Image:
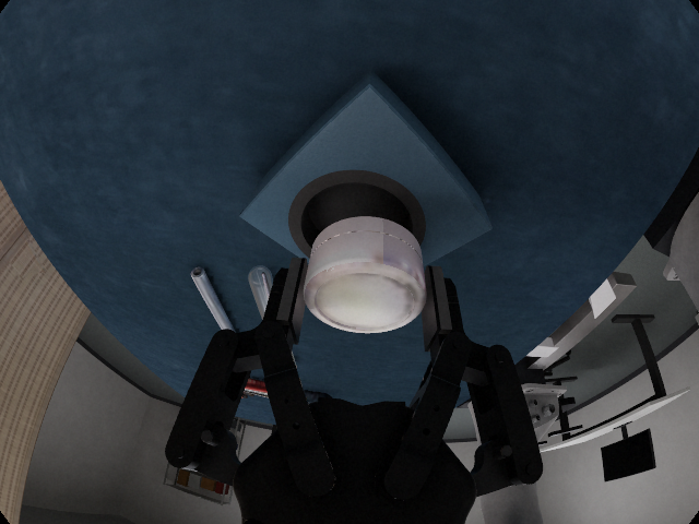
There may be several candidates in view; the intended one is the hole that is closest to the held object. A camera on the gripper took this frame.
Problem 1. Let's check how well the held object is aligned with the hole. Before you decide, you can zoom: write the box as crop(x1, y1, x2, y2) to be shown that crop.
crop(260, 120, 520, 380)
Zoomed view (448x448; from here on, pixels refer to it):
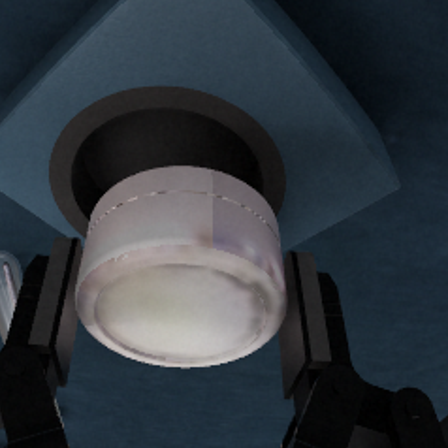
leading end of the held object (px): (183, 236)
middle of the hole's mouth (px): (166, 190)
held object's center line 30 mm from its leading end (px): (180, 315)
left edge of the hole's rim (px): (70, 183)
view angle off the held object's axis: 47°
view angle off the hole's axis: 42°
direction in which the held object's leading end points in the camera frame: [0.07, -0.74, 0.67]
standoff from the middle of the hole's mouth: 0.0149 m
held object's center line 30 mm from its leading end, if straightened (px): (178, 315)
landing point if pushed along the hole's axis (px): (185, 204)
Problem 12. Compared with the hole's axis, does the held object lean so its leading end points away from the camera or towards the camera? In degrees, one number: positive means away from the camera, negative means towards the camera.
0
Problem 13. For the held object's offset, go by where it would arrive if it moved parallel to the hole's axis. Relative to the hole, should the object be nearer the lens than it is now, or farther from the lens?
Nearer
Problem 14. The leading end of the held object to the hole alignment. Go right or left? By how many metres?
left, 0.0069 m
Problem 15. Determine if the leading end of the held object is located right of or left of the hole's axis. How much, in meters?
right, 0.0069 m
